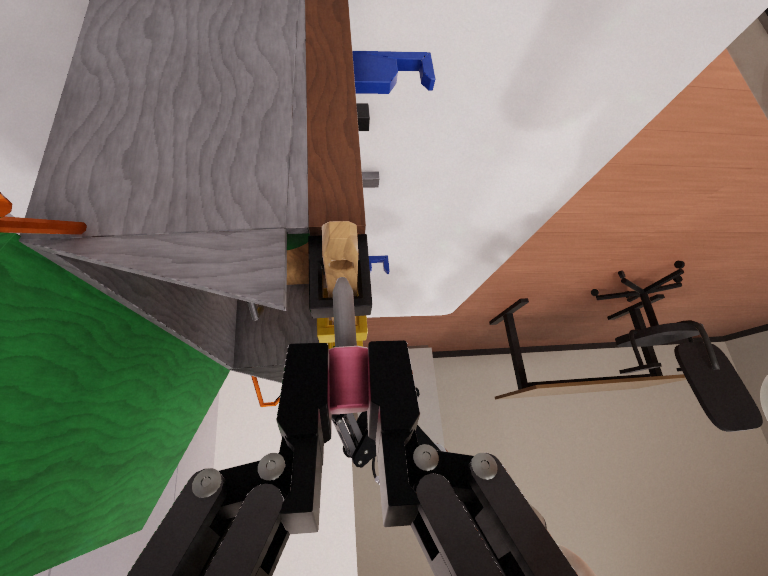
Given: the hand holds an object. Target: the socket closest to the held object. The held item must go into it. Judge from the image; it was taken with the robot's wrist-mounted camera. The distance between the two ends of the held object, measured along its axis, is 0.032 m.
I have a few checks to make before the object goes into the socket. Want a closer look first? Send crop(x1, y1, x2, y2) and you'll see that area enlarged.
crop(240, 200, 420, 380)
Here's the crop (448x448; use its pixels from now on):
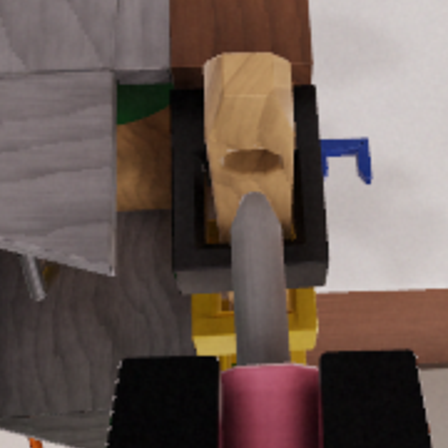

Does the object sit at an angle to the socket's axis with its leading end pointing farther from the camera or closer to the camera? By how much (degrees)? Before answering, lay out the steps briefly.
If it were straight, the object would be seen about 67° from end-on
It's seen about 66° from end-on
Its tail end leans 67 - 66 = 1° closer to the camera, so its leading end points farther from the camera
Answer: 1 deg farther

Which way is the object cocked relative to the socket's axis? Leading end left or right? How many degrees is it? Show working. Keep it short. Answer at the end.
Leading end at (253, 194)
20 mm back along its center line: (265, 390)
If it were straight, that would be at (263, 391)
The difference has a component of 1.7 px right
At about 10.81 px/mm, that's 1.7 / 10.81 = 0.2 mm
Its tail end leans asin(0.2 / 20) = 1° that way, so its leading end points left
Answer: 1 deg left

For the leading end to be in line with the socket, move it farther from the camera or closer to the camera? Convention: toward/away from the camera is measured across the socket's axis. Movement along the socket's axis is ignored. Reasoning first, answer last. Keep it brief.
Leading end at (253, 194), socket at (251, 163)
Gap along the axis ≈ 5.4 mm
Pushed straight in, it lands at (251, 146)
Its miss has a component of 16.7 px closer to the camera
Scale that way ≈ 4.14 px/mm
Offset = 16.7 / 4.14 = 4.0 mm
Answer: farther

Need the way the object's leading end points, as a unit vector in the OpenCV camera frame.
[-0.09, -0.92, 0.38]

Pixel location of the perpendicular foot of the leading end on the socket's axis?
(253, 209)
